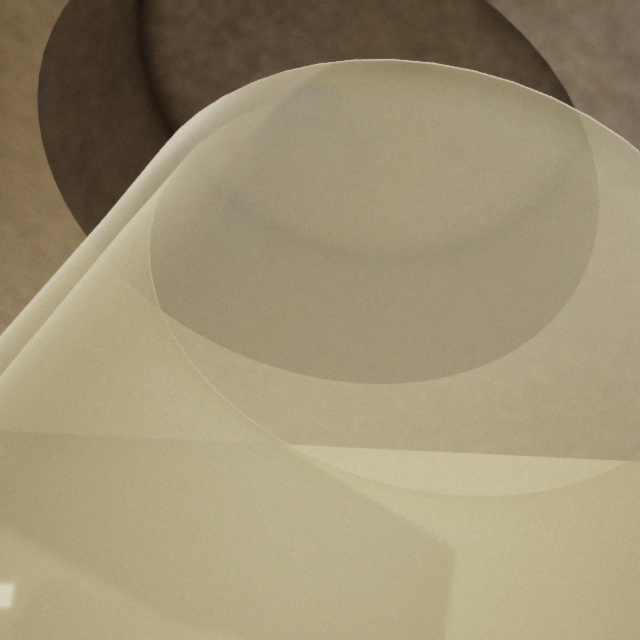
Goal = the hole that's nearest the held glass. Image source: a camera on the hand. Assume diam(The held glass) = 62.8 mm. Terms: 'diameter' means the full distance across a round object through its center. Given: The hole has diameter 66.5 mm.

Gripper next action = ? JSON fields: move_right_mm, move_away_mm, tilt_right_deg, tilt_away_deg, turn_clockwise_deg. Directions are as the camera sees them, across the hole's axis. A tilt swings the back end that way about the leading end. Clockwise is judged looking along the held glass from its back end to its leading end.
{"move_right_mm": -14.9, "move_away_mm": -0.2, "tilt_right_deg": 3, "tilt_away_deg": 5, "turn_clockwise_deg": 0}

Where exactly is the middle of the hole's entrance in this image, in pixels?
[300, 221]

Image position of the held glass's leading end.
[398, 338]

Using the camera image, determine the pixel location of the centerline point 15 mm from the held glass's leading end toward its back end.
[363, 449]

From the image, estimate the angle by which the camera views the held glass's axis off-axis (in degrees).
47.5

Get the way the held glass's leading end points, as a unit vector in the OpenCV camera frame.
[0.30, -0.69, 0.66]

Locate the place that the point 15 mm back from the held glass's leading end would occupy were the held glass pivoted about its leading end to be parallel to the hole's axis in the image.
[369, 458]

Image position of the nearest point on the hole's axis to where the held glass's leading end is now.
[270, 295]

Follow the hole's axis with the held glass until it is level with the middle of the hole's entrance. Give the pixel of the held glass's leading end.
[417, 260]

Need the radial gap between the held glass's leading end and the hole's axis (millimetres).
14.9
